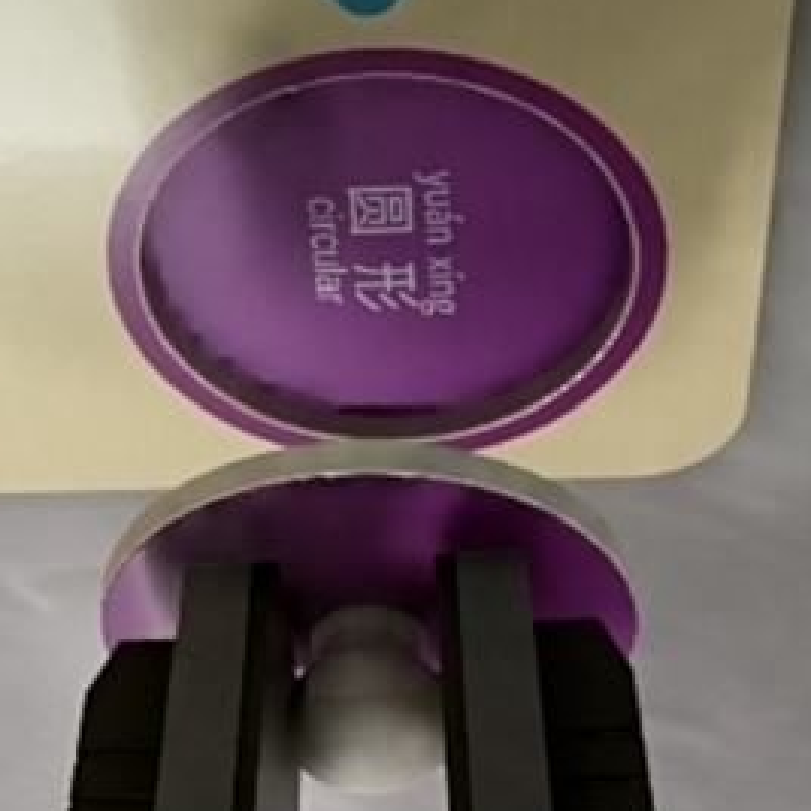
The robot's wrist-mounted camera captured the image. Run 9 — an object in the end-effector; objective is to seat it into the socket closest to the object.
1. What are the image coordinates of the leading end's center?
(369, 602)
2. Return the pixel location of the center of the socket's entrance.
(386, 274)
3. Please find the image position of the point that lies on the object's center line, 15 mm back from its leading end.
(368, 769)
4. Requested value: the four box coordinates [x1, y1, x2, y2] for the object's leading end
[103, 439, 634, 736]
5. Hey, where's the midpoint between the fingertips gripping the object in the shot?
(364, 707)
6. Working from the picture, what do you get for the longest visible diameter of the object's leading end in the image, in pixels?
532 px
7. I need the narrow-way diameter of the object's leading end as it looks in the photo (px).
297 px
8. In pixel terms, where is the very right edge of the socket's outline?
(635, 277)
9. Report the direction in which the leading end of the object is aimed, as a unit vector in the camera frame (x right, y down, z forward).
[0.01, -0.78, 0.63]
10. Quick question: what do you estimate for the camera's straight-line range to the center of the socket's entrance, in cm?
18.2 cm
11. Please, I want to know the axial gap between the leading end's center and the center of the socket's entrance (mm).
31 mm
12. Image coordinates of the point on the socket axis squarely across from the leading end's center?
(383, 549)
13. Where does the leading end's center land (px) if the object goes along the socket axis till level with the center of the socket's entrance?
(373, 329)
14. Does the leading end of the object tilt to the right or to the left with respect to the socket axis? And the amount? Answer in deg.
Left, 1 degree
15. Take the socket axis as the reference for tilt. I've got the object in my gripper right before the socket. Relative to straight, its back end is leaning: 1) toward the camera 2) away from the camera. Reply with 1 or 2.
2
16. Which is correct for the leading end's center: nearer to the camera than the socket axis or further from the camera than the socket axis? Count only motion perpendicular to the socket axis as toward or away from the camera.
Further
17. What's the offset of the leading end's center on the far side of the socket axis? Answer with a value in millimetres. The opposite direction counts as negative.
7
